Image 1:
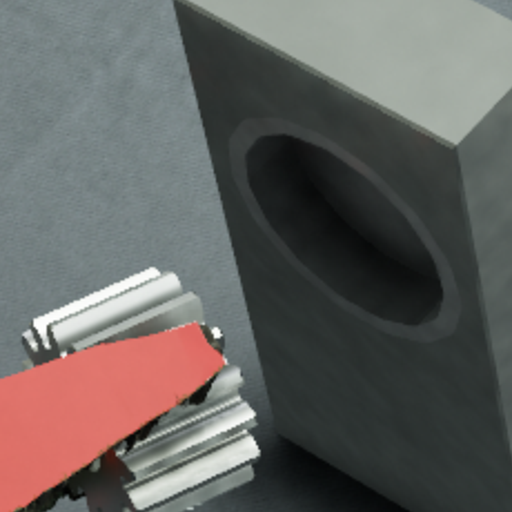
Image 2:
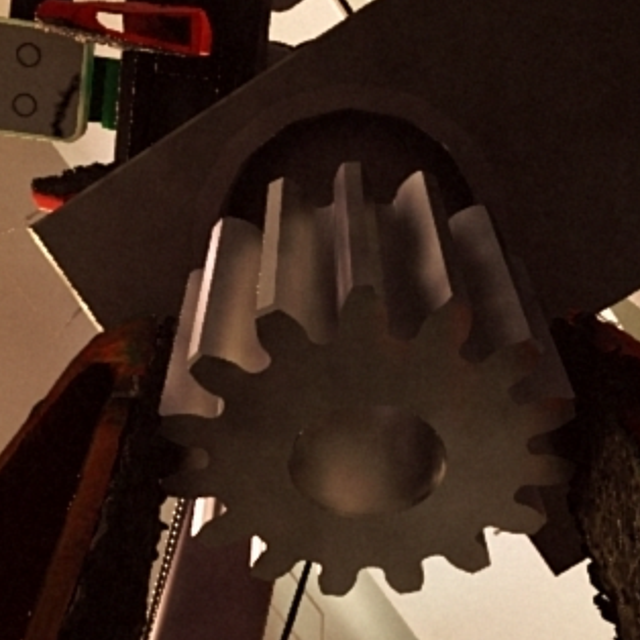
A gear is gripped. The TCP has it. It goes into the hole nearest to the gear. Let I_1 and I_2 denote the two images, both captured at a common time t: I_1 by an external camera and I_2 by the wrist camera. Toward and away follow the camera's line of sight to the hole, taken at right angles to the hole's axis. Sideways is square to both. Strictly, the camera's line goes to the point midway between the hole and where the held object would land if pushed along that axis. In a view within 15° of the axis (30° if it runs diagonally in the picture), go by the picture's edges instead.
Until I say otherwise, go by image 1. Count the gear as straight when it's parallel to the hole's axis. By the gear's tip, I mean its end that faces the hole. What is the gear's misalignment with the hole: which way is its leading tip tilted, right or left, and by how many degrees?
Right, 20.6 degrees
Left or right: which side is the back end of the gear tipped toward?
Left
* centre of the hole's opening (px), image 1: (343, 230)
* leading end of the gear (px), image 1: (200, 375)
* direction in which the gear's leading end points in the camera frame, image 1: [0.85, -0.37, 0.37]
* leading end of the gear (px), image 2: (356, 313)
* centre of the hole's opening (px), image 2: (351, 246)
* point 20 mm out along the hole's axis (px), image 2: (352, 272)
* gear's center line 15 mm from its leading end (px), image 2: (362, 394)
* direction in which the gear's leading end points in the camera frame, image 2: [-0.01, -0.52, 0.86]
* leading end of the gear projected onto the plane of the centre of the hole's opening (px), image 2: (353, 250)
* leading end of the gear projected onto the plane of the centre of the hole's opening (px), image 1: (340, 228)
